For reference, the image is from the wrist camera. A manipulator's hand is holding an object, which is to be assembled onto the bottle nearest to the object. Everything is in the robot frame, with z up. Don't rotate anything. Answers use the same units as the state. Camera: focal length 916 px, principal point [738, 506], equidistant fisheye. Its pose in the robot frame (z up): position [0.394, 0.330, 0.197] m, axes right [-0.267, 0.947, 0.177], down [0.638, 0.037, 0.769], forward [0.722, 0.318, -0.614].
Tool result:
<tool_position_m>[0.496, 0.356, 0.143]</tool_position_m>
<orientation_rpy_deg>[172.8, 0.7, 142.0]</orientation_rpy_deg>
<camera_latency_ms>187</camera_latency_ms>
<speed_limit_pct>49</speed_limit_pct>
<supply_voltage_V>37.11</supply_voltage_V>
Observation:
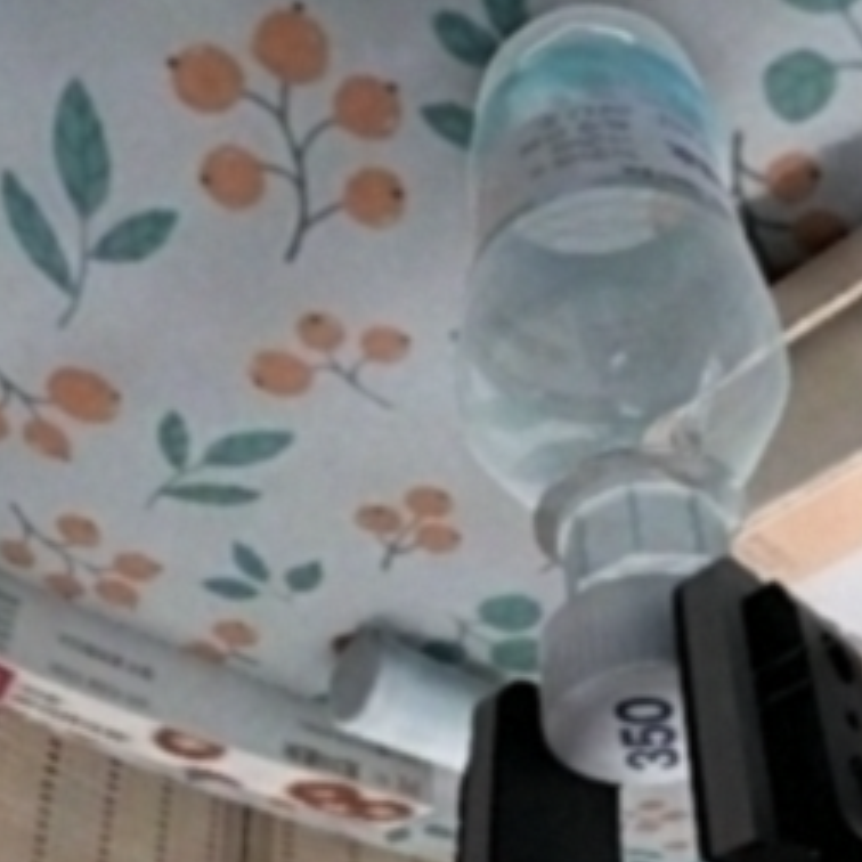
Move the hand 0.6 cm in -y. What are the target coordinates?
[0.496, 0.350, 0.143]
